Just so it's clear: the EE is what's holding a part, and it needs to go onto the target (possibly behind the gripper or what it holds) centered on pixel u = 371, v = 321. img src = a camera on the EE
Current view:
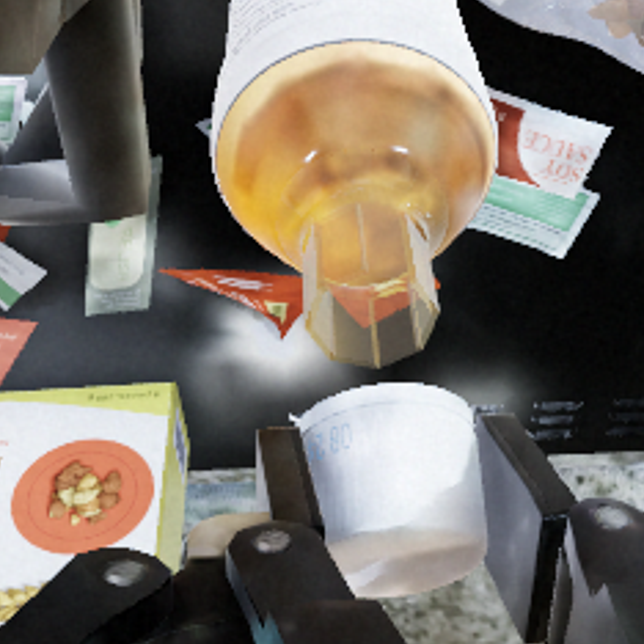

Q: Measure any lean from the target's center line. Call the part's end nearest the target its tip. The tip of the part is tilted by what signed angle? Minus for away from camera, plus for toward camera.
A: +12°

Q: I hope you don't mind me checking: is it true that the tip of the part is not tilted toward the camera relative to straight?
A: No

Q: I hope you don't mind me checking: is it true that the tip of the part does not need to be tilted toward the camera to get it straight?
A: Yes
